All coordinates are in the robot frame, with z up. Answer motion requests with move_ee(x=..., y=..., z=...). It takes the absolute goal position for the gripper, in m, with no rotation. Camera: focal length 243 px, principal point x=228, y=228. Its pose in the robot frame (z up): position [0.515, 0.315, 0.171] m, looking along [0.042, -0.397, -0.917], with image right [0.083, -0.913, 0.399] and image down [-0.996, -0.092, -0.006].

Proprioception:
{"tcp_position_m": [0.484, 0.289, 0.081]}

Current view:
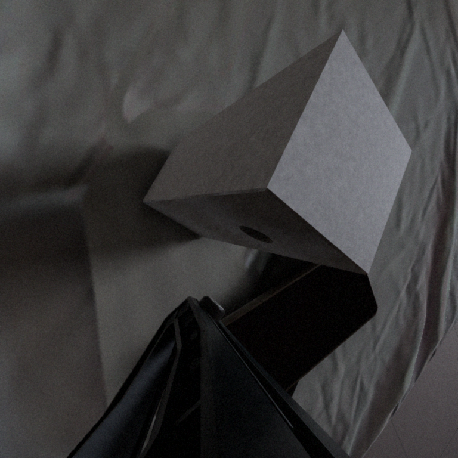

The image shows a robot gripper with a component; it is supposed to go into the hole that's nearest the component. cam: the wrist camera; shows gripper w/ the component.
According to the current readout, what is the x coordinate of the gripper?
0.484
